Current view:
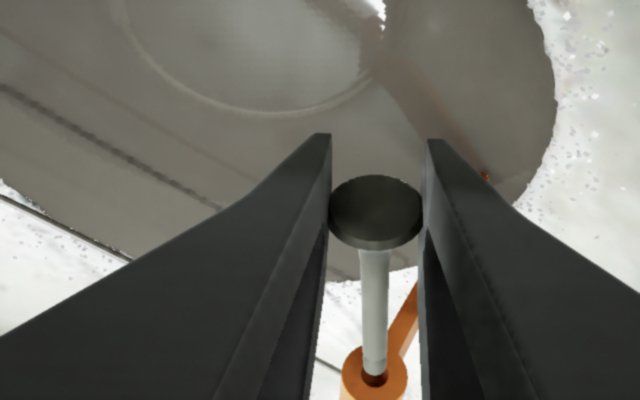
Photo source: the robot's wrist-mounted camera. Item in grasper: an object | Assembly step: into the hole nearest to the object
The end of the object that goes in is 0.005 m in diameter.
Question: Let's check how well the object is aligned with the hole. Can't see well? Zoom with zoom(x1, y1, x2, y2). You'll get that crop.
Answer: zoom(290, 250, 440, 400)
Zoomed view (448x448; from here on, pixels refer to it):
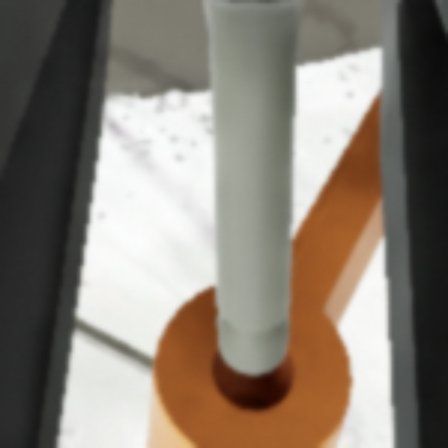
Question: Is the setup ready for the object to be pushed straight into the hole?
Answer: No. Swing the object's tail end 5 degrees to the right and 5 degrees nearer to the camera, pivoting on its leading end. Move the object 0.5 mm further from the camera. Then push it straight in.
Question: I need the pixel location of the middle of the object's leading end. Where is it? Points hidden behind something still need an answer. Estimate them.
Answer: x=253, y=343
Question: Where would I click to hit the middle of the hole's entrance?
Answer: x=253, y=370
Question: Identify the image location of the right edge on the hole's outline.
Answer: x=294, y=379
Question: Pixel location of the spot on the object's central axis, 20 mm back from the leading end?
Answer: x=253, y=186
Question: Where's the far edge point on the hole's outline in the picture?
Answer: x=260, y=332
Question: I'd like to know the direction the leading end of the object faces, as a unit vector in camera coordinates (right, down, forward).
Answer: [0.06, 0.67, 0.74]
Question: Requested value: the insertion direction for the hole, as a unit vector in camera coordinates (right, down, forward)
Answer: [-0.01, 0.59, 0.81]
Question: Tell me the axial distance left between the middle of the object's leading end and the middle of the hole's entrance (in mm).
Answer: 6.0 mm
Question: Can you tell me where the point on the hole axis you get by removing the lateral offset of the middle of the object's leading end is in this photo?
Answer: x=259, y=337
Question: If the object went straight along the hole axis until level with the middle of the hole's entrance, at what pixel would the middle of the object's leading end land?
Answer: x=247, y=376
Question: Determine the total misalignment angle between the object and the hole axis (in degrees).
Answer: 7 degrees
